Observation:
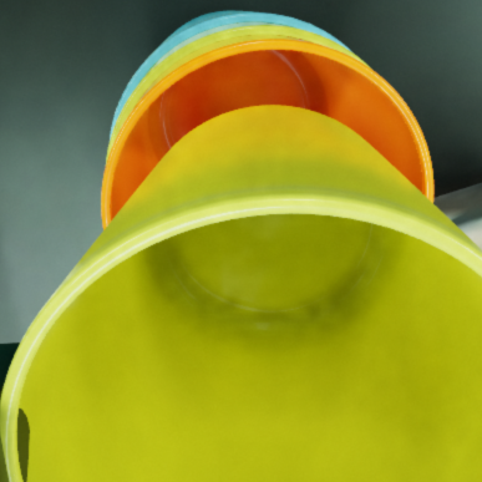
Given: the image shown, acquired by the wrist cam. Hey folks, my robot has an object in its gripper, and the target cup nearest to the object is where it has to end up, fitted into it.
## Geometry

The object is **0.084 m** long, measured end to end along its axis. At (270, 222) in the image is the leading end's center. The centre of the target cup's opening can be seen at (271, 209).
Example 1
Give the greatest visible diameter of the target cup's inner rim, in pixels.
318
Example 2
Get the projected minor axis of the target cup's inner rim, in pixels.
293
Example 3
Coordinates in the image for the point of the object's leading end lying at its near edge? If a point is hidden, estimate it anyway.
(232, 116)
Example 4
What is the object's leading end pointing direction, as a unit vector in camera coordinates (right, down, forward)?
[-0.02, -0.41, 0.91]
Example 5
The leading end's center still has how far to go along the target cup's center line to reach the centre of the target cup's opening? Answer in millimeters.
7 mm
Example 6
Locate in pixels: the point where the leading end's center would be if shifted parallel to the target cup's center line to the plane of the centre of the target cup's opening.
(266, 211)
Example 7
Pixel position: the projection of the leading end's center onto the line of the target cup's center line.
(275, 220)
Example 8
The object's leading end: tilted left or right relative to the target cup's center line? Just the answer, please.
Right
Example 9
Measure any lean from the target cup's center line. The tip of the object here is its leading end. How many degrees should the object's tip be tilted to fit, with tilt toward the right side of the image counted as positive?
-6°
